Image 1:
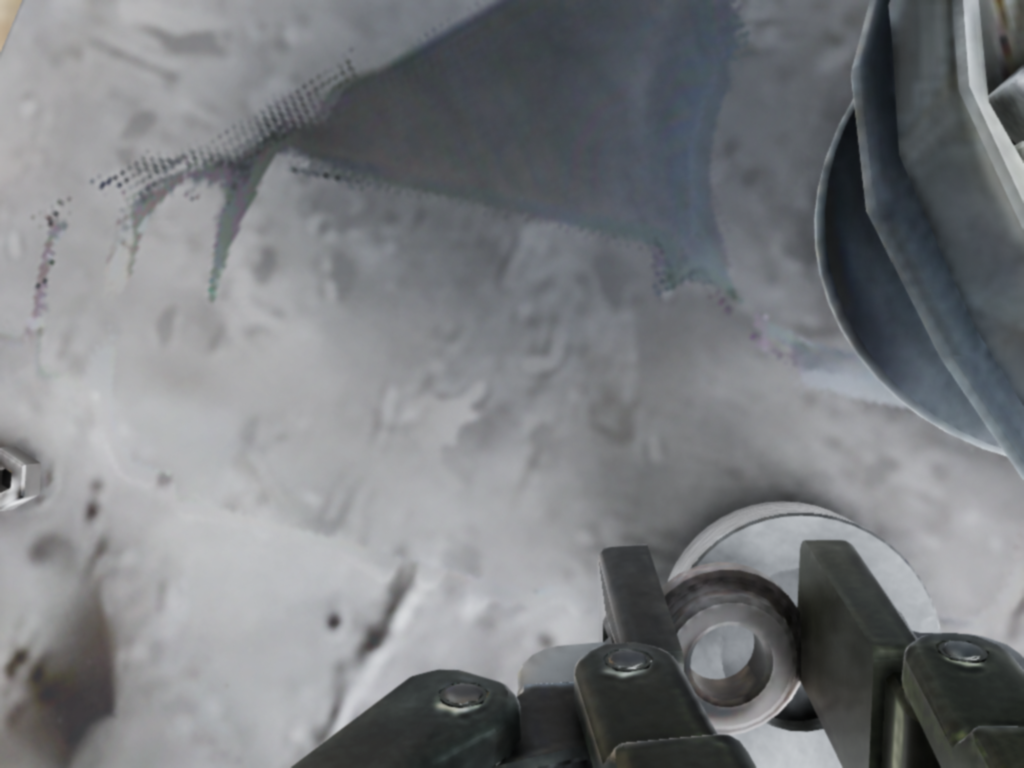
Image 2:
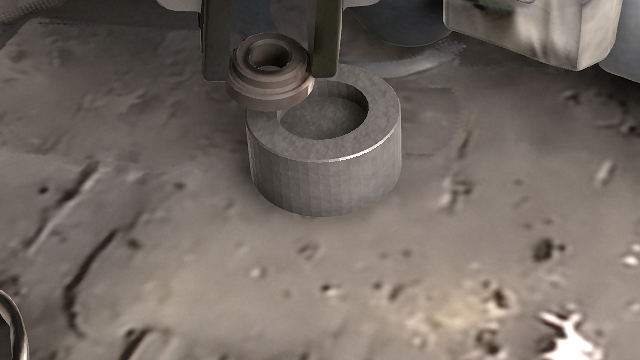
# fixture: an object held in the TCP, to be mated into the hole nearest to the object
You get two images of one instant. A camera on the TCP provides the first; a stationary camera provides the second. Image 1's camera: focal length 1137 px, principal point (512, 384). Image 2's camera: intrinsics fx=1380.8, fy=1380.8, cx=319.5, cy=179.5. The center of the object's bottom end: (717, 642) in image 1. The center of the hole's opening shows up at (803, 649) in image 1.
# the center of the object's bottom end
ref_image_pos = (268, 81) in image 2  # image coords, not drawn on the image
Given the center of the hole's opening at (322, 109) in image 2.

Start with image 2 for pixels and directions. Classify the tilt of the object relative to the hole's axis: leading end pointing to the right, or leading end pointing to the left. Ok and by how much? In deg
left, 5 degrees
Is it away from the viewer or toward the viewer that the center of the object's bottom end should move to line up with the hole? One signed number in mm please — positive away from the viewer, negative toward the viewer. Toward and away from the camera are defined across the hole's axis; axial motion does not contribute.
-3
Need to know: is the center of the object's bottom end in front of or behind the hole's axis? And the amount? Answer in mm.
behind, 3 mm
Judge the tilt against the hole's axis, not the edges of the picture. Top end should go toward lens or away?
away
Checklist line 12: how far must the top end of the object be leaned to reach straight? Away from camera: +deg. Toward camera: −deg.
6°
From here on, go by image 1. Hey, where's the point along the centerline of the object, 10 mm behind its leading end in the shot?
(729, 663)
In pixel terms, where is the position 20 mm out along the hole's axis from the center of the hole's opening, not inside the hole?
(825, 680)
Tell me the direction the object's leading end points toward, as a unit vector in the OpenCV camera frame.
[0.00, -0.08, 1.00]
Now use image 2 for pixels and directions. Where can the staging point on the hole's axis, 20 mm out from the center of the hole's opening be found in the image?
(319, 51)
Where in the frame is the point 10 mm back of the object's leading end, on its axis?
(269, 54)
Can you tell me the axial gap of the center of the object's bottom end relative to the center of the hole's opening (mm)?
9 mm
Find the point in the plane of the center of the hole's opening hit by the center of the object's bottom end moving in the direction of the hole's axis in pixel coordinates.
(271, 107)
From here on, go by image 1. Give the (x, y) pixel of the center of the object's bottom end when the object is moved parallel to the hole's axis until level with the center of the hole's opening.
(712, 630)
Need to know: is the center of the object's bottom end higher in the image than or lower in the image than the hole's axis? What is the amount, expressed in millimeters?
higher, 3 mm
